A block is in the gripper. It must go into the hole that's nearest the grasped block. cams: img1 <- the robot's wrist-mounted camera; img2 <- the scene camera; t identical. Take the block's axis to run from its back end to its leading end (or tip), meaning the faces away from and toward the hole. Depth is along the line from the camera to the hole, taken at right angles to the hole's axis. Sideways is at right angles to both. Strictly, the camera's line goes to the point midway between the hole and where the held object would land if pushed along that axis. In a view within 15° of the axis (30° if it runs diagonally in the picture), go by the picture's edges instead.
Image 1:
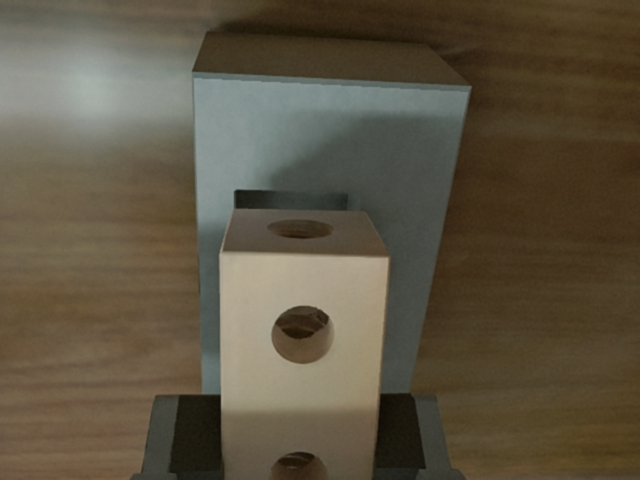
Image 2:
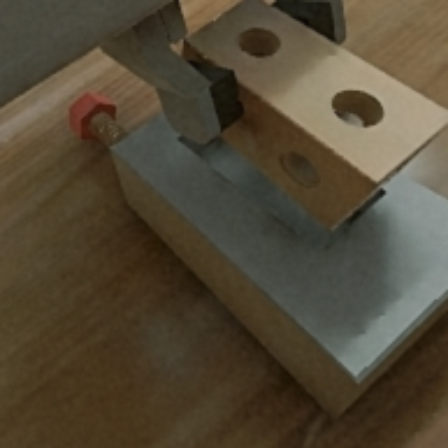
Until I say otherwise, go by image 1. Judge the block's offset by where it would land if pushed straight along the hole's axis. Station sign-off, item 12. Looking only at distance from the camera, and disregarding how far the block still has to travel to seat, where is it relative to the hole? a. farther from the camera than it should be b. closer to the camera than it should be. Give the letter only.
b
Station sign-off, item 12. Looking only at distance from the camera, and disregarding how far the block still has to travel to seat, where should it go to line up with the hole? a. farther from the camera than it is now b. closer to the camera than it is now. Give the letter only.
a
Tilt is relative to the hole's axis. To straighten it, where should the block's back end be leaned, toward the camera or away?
It should be leaned away from the camera.
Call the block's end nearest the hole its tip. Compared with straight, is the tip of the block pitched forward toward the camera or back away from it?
The tip is pitched back away from the camera.
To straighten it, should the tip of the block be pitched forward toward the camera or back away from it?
The tip should be pitched forward toward the camera.
